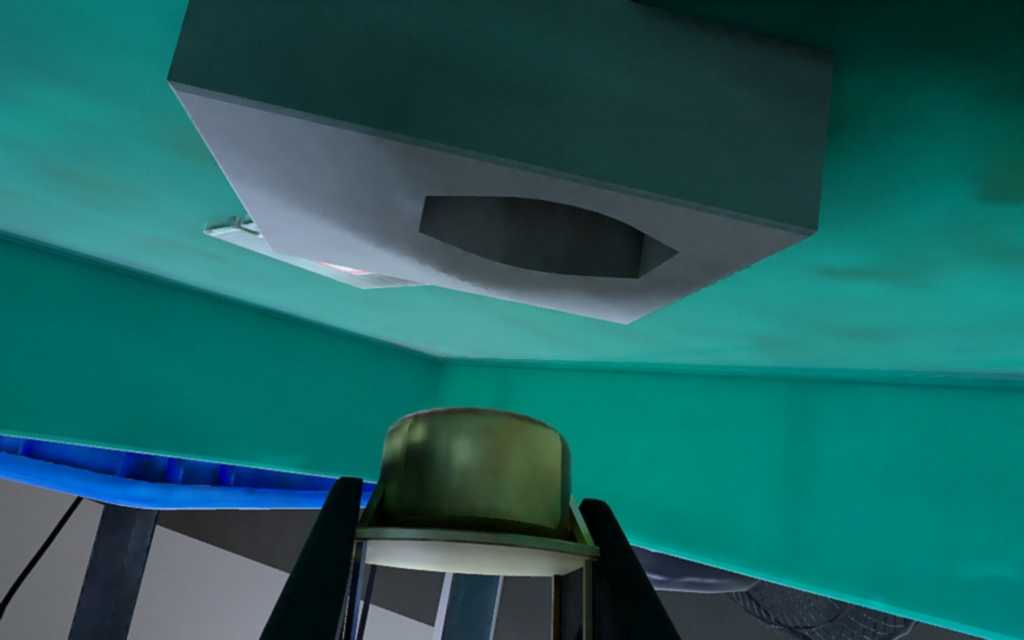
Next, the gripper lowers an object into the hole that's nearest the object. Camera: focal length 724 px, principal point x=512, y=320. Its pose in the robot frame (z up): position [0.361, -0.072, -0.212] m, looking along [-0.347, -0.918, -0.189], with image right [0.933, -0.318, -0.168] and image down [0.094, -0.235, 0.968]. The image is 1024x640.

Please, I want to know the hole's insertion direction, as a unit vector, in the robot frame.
[0.00, 0.00, -1.00]

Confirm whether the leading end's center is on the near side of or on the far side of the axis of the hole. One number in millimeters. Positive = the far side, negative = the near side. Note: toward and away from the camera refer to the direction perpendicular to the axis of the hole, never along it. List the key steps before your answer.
Leading end at x=477, y=431, hole at x=542, y=241
Gap along the axis ≈ 23.7 mm
Pushed straight in, it lands at x=505, y=272
Its miss has a component of 36.1 px to the far side
Scale that way ≈ 2.01 px/mm
Offset = 36.1 / 2.01 = 18.0 mm
Final answer: 18.0

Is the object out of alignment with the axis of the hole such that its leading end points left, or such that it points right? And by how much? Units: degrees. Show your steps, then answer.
Leading end at x=477, y=431
20 mm back along its center line: x=467, y=580
If it were straight, that would be at x=451, y=577
The difference has a component of 16.4 px right
At about 7.51 px/mm, that's 16.4 / 7.51 = 2.2 mm
Its rear end leans asin(2.2 / 20) = 6° that way, so its leading end points left
Final answer: 6° left

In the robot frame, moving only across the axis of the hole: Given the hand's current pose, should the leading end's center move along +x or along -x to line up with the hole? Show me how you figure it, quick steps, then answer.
Move right ≈ 4.1 mm, along [0.94, -0.35, 0.00]
Move to the far side ≈ -17.9 mm, along [-0.35, -0.94, 0.00]
x: 4.1 × 0.94 + -17.9 × -0.35 = 10.1 mm
Final answer: +x

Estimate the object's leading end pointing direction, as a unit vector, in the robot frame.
[-0.20, -0.21, -0.96]

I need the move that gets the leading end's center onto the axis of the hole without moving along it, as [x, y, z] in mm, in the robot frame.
[10.2, 15.3, 0.0]

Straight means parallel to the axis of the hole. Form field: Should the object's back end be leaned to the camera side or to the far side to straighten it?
The back end should be leaned 16° to the far side.

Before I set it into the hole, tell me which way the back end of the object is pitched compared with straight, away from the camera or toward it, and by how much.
Toward the camera by 16°

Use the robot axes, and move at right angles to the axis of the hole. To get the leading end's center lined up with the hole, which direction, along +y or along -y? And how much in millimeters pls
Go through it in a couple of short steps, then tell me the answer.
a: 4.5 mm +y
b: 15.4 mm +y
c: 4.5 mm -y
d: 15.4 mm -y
Move right ≈ 4.1 mm, along [0.94, -0.35, 0.00]
Move to the far side ≈ -17.9 mm, along [-0.35, -0.94, 0.00]
y: 4.1 × -0.35 + -17.9 × -0.94 = 15.4 mm
Final answer: b
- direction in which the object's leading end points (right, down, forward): [0.04, -0.89, 0.45]
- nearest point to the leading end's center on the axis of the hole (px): x=509, y=432
